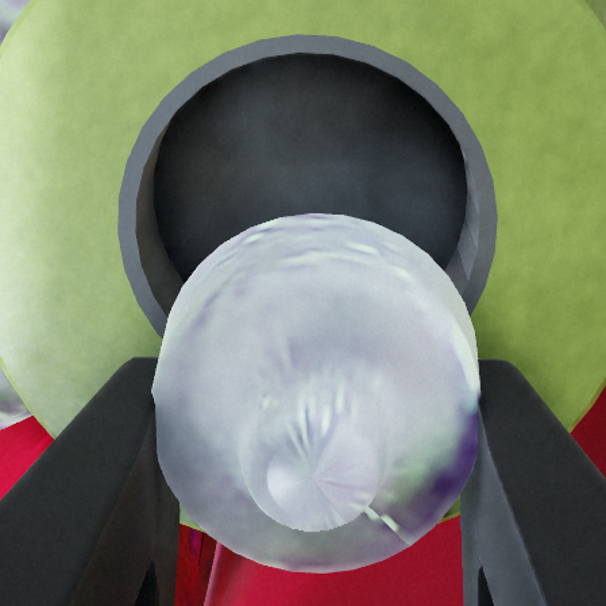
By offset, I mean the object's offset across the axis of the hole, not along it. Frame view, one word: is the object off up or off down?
down
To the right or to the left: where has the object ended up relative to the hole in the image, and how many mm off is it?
To the right, 1.1 mm
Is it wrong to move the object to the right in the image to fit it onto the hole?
Yes
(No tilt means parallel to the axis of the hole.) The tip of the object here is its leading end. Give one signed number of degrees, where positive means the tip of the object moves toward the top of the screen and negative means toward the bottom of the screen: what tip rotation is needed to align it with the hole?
-3
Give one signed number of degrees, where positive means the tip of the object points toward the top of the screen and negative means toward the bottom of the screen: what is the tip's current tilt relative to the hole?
3
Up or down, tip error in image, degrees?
Up 3°
